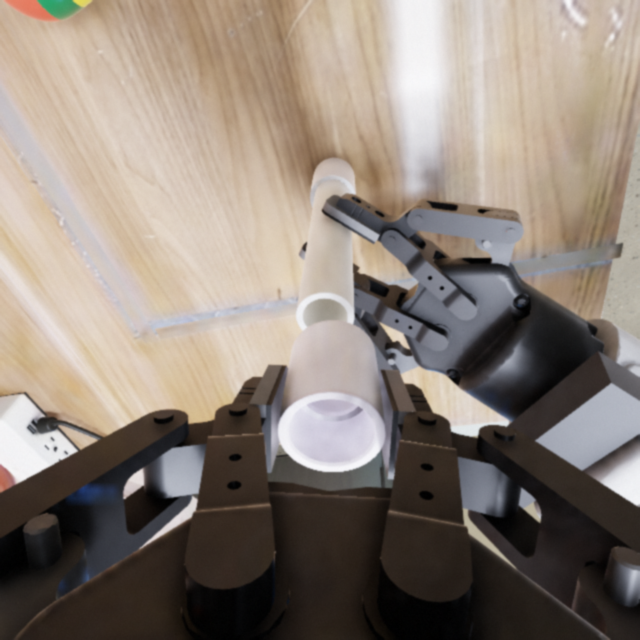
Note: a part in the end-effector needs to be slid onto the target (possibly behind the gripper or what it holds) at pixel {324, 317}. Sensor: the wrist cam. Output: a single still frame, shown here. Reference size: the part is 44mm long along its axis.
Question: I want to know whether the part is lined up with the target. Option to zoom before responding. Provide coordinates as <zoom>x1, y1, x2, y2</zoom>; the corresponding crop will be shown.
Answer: <zoom>220, 220, 480, 480</zoom>
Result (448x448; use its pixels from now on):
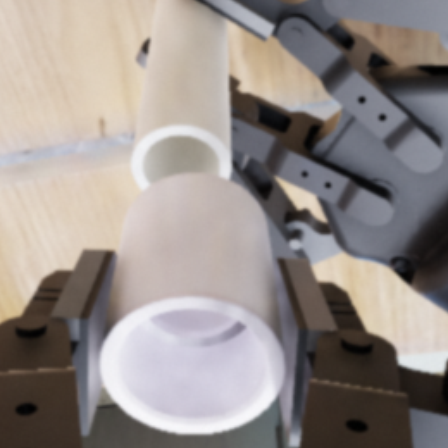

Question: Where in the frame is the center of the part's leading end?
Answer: [195, 234]

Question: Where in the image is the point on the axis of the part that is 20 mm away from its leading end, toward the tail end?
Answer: [193, 288]

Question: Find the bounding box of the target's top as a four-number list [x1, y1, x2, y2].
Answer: [130, 126, 230, 206]

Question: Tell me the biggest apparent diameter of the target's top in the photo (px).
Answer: 101

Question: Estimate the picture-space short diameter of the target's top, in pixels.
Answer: 80

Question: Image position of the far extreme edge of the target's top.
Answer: [179, 207]

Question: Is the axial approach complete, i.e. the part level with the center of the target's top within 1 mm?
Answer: no

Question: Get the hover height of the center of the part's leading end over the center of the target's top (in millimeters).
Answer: 28

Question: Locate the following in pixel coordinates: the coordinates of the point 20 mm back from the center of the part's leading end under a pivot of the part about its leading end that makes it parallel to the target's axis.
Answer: [192, 298]

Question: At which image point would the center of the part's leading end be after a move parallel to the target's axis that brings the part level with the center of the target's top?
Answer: [197, 163]

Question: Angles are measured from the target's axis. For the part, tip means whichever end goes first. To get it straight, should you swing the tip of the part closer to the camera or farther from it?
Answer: closer

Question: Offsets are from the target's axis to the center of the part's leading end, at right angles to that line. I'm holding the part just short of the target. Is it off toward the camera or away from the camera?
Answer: It's off toward the camera.
